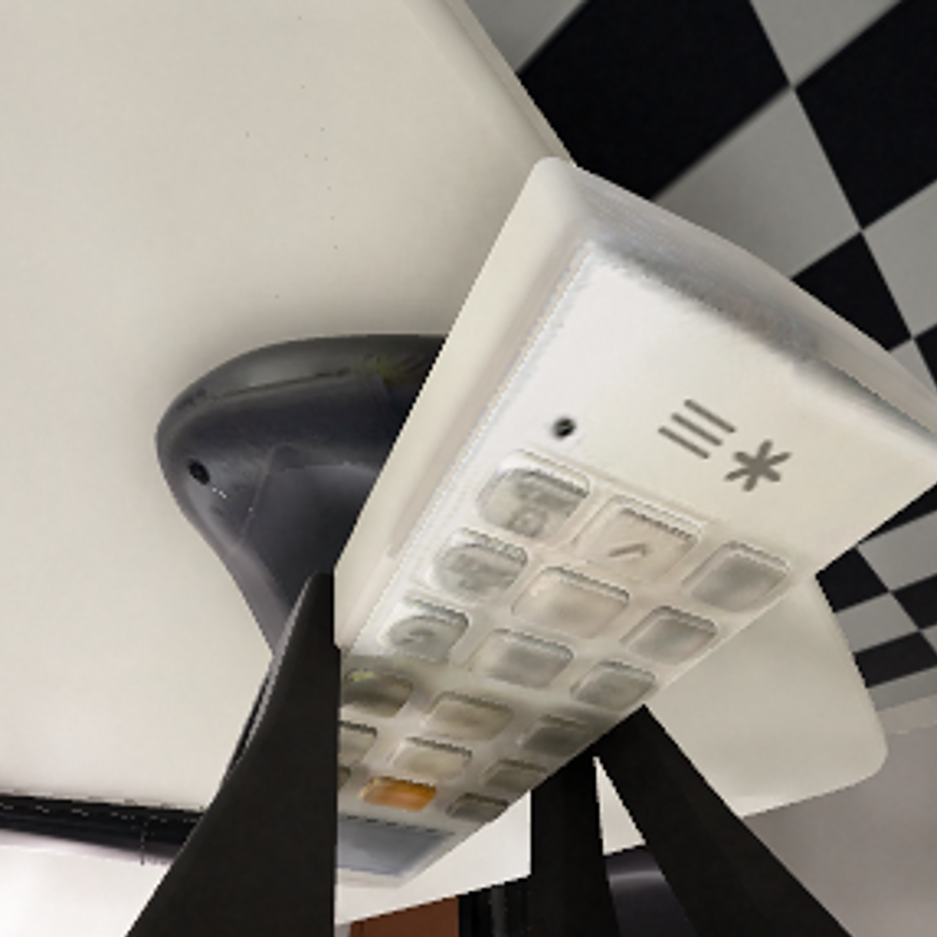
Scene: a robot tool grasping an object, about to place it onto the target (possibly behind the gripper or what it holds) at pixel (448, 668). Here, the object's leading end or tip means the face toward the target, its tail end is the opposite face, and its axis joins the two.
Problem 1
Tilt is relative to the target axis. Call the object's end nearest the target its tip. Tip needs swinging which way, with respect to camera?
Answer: Toward the camera.
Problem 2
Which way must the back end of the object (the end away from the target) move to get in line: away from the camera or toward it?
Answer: Away from the camera
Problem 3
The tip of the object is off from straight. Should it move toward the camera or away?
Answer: toward
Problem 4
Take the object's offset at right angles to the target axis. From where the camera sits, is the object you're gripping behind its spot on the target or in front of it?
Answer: In front
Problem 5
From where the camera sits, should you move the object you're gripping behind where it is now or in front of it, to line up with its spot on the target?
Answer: Behind
